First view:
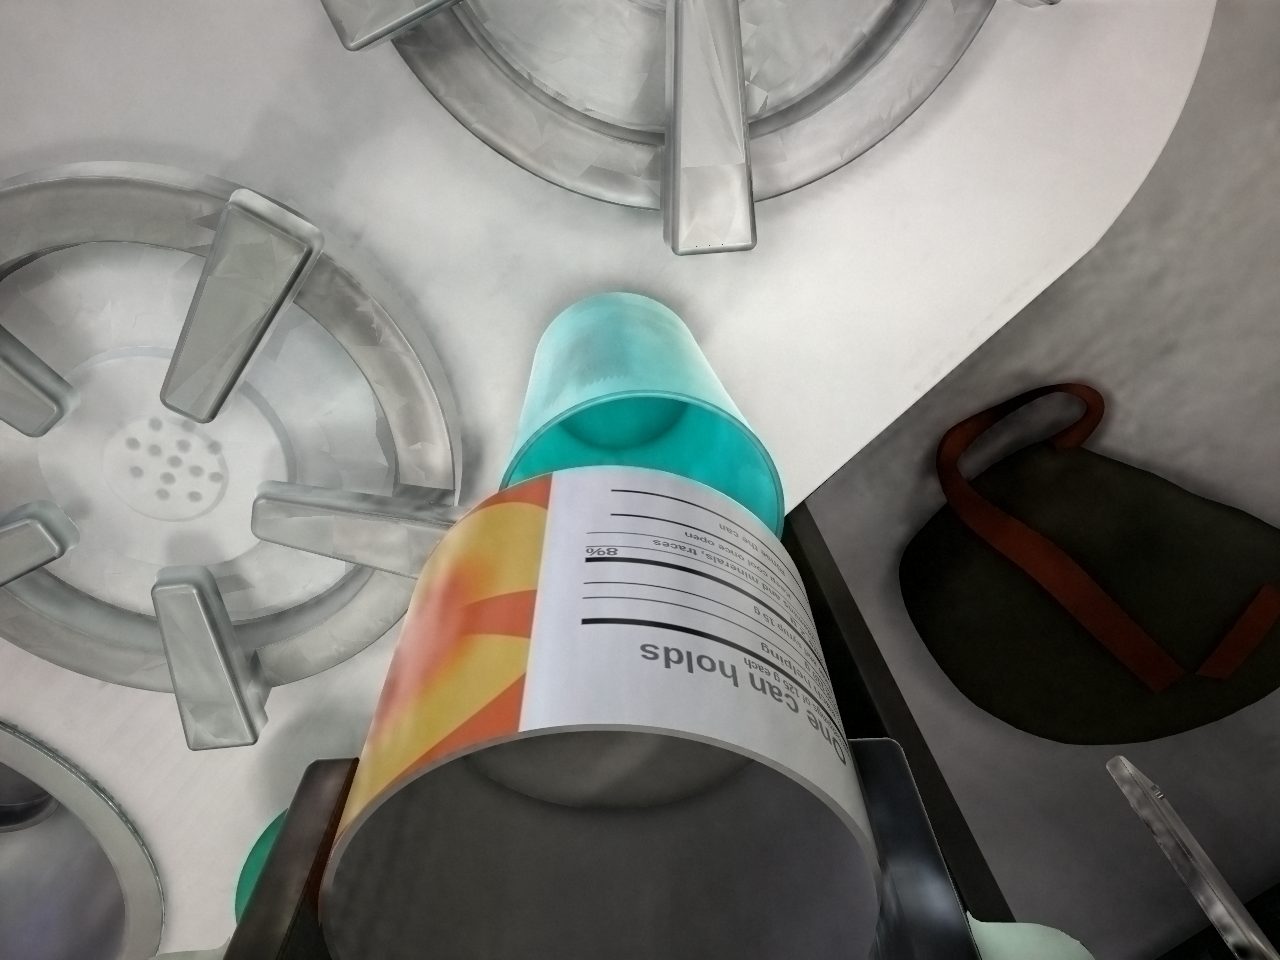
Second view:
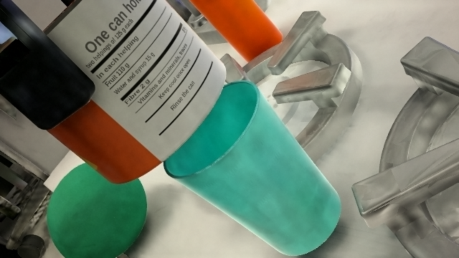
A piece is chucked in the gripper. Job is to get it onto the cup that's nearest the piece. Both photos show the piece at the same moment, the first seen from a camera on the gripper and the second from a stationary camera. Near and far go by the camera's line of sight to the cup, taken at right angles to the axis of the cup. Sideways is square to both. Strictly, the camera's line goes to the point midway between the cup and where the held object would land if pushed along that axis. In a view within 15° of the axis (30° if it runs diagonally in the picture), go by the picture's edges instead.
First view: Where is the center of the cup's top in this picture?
(641, 526)
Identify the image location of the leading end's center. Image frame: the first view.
(610, 635)
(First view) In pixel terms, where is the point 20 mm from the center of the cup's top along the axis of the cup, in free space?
(652, 595)
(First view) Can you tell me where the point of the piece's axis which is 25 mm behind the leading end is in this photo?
(608, 746)
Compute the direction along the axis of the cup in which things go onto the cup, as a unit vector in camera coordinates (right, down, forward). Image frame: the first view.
[-0.08, -0.47, 0.88]
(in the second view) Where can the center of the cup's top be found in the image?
(208, 126)
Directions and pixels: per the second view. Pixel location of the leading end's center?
(165, 120)
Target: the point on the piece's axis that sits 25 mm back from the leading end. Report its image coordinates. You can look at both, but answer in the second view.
(120, 77)
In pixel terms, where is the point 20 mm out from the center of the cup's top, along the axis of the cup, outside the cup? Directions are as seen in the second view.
(173, 93)
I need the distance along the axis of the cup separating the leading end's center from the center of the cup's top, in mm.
9.6
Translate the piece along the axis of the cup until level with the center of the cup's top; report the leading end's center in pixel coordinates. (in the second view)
(182, 135)
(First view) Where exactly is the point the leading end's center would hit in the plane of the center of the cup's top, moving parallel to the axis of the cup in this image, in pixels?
(607, 601)
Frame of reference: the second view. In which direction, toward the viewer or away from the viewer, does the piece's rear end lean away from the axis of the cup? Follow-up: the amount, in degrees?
4° away
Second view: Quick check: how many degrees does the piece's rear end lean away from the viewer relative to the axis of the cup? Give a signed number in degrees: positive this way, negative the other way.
4
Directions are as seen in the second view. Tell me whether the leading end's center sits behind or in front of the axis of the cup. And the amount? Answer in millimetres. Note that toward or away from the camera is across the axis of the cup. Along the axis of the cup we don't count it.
12.5 mm behind
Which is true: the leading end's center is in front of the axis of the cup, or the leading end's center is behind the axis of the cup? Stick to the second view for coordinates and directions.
Behind
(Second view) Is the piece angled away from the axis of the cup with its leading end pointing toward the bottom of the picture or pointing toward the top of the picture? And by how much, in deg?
1° down
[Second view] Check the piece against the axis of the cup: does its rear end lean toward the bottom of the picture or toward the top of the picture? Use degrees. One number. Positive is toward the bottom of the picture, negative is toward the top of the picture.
-1
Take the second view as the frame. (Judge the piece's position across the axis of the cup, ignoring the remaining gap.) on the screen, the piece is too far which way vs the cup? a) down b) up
a
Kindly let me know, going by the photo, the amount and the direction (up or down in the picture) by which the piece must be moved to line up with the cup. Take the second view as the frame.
Up, 9.8 mm
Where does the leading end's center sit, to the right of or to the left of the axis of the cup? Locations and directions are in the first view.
Left
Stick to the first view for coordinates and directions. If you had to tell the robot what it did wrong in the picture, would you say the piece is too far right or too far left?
I'd say it's too far left.
